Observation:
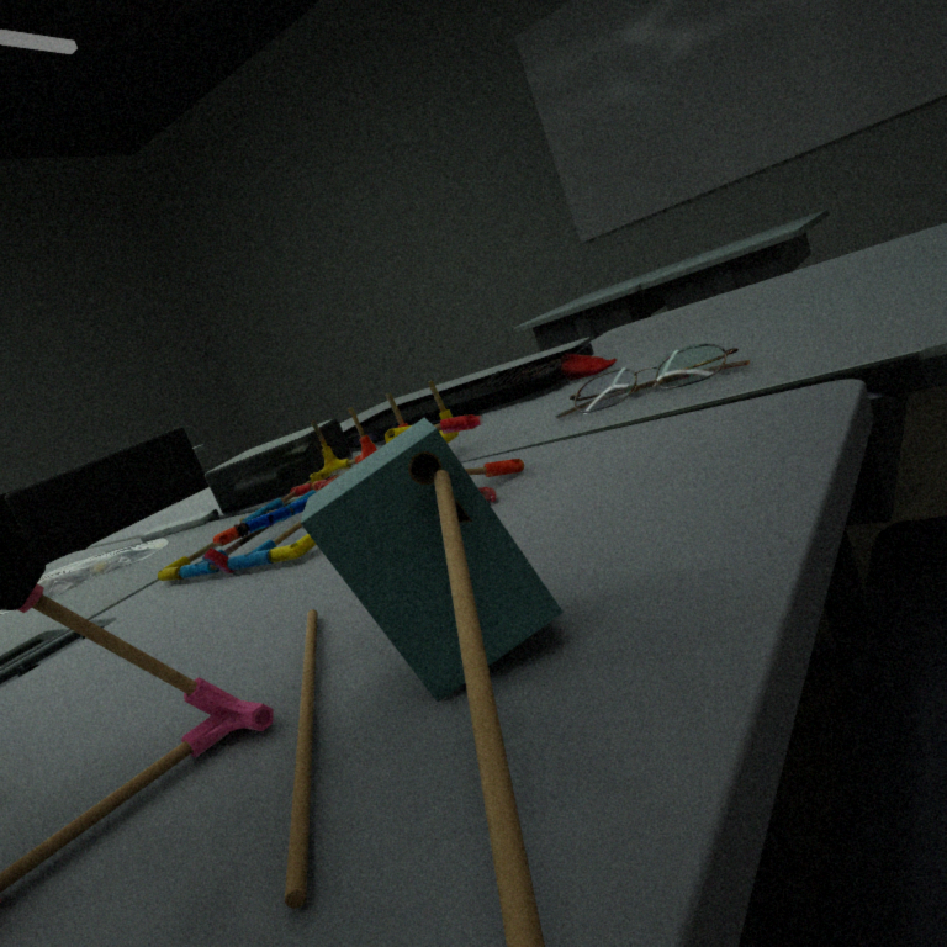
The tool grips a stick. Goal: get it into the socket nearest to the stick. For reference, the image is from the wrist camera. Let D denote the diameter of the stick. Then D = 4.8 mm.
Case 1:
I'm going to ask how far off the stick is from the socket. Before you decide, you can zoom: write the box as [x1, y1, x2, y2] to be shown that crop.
[380, 440, 510, 570]
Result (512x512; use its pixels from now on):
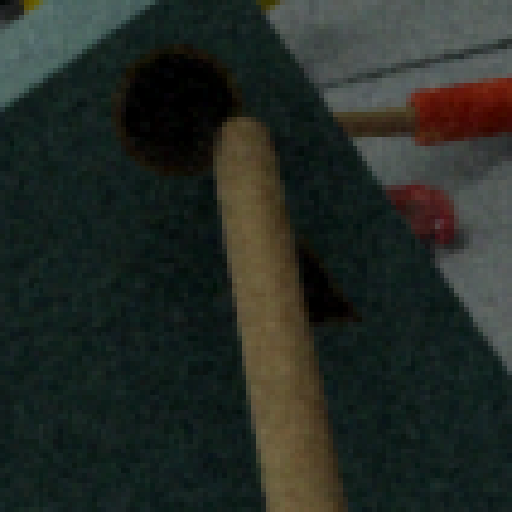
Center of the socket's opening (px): (178, 111)
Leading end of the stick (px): (242, 143)
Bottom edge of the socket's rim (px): (178, 167)
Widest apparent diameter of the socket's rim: 115 px
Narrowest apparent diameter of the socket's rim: 111 px
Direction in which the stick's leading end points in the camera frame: [-0.12, -0.42, 0.90]

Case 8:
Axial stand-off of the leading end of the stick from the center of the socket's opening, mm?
Can't tell exactly from nearly end-on: probably 0 to 12 mm. A look from the side would help.
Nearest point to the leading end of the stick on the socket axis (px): (178, 112)
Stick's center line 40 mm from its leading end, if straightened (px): (317, 247)
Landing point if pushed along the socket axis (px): (241, 142)

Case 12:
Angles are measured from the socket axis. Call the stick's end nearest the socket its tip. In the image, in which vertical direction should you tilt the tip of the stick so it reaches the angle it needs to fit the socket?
Down

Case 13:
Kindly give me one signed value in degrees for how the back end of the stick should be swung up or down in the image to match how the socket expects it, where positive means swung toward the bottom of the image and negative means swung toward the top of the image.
-16°

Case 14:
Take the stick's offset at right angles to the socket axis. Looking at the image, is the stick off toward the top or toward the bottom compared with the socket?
It's off toward the bottom of the image.

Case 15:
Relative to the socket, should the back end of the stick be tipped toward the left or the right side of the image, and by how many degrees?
Toward the right side, 2 degrees

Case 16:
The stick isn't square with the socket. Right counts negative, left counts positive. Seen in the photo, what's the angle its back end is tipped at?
2°
